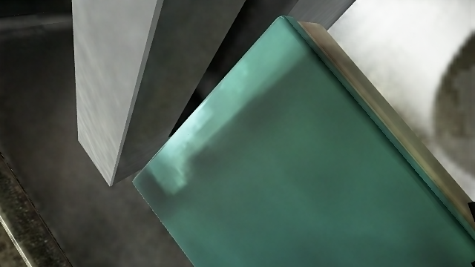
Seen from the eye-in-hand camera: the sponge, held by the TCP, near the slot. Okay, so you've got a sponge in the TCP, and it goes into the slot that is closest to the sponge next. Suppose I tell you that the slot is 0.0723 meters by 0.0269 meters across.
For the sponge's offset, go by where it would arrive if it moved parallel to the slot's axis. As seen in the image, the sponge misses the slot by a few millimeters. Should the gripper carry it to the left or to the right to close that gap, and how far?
To the right, 9.9 mm

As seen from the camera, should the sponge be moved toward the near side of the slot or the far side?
far

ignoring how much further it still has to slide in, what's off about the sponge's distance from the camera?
it's too close

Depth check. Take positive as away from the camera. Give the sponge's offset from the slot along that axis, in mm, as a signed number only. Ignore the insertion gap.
-15.5

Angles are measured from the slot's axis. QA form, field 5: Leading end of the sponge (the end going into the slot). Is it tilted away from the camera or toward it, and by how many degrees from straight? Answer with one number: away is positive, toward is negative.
-1.9°
